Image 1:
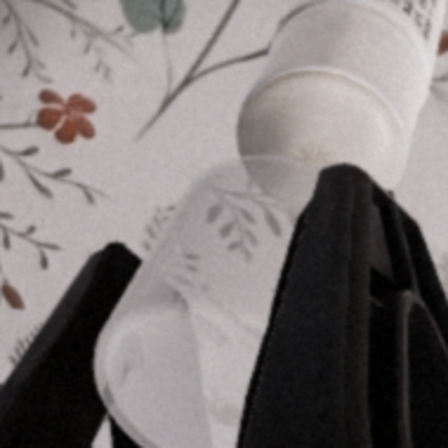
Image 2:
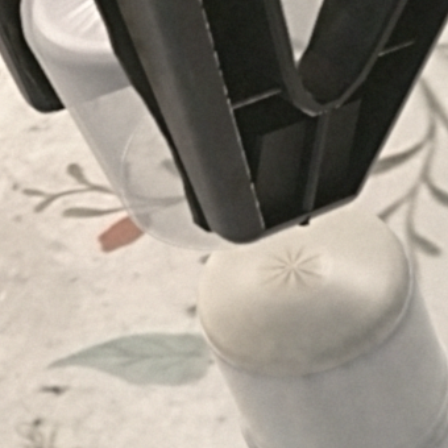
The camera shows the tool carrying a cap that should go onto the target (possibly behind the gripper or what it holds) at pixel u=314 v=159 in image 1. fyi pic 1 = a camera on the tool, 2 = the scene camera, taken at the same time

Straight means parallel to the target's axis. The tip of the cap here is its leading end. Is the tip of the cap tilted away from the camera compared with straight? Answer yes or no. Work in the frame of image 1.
yes

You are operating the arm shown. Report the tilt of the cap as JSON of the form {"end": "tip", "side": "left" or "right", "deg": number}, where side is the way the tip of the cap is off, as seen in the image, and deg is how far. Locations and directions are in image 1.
{"end": "tip", "side": "right", "deg": 2}

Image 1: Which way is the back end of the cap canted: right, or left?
It's canted left.
